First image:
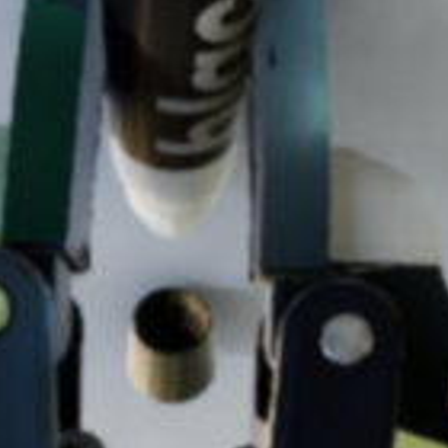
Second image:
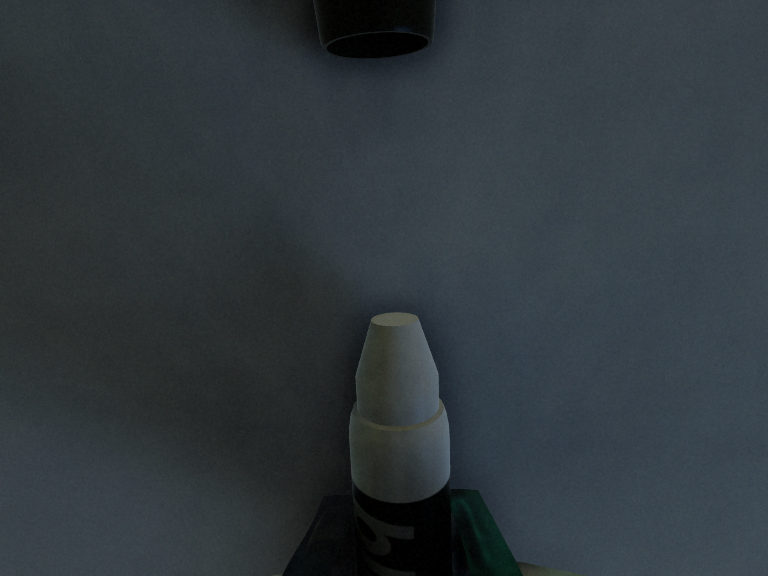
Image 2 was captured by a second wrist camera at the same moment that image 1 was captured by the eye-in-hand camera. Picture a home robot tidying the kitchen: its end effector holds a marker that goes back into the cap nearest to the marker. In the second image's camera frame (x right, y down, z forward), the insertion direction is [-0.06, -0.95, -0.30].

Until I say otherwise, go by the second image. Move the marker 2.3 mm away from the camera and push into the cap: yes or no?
No. Tilt the marker's tail end 5° away from the camera, pivoting on its leading end. Then make that move, and guide it straight in.
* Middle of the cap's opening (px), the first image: (171, 320)
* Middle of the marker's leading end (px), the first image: (170, 216)
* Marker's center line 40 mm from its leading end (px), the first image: (176, 62)
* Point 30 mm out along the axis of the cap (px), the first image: (172, 242)
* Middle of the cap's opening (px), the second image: (377, 46)
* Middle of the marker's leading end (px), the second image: (394, 318)
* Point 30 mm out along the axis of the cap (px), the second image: (389, 249)
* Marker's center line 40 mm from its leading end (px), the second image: (402, 521)
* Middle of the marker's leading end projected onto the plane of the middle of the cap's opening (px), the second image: (379, 42)
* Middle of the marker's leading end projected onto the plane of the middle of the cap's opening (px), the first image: (169, 329)
